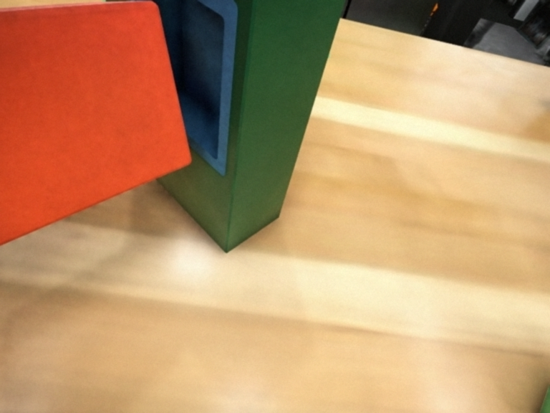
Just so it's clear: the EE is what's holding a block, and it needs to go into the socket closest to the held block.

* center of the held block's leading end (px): (144,82)
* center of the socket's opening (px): (176,68)
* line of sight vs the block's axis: 66.8 deg
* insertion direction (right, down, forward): [0.70, -0.45, 0.56]
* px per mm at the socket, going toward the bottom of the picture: 4.1
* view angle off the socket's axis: 61.7 deg
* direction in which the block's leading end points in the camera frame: [0.69, -0.44, 0.57]
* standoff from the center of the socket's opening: 7.7 mm
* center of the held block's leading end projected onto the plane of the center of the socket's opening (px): (168,76)
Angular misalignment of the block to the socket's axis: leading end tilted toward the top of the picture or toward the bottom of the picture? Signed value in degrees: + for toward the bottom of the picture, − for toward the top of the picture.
1.1
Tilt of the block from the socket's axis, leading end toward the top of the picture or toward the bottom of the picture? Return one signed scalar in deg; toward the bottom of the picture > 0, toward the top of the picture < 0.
1.1
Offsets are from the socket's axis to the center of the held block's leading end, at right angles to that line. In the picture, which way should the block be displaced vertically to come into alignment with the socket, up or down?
Up
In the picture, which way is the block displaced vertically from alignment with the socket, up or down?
Down
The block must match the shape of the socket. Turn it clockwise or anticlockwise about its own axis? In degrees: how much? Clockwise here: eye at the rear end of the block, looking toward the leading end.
19.1 deg clockwise
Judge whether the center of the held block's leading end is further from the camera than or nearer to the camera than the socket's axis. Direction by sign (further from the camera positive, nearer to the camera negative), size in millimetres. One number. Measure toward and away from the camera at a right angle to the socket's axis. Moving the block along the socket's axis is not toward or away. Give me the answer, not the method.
6.4
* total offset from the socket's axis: 6.6 mm
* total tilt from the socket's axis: 1.2 deg
